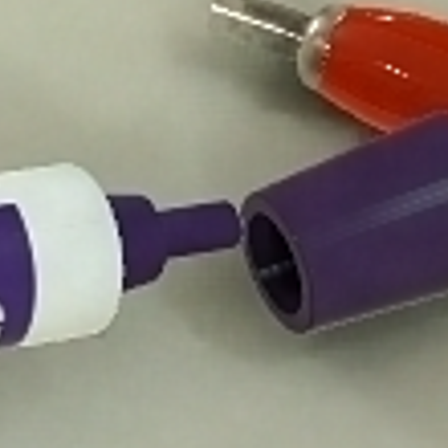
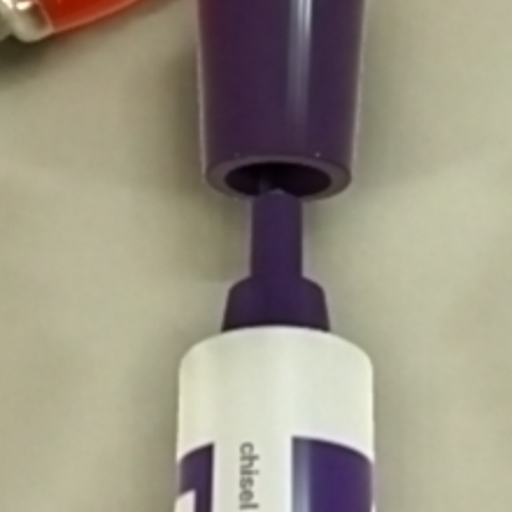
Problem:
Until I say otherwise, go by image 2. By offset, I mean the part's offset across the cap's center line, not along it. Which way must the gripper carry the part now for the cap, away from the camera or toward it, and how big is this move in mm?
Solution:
Away from the camera, 8 mm.
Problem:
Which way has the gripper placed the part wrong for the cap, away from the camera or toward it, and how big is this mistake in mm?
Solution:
Toward the camera, 8 mm.
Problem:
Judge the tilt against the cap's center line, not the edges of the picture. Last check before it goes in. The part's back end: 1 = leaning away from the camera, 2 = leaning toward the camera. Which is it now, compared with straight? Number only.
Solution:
2
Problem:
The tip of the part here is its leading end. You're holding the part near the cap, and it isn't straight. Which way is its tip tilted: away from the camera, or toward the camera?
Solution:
away
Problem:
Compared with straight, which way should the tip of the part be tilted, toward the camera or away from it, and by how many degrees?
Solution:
Toward the camera, 14°
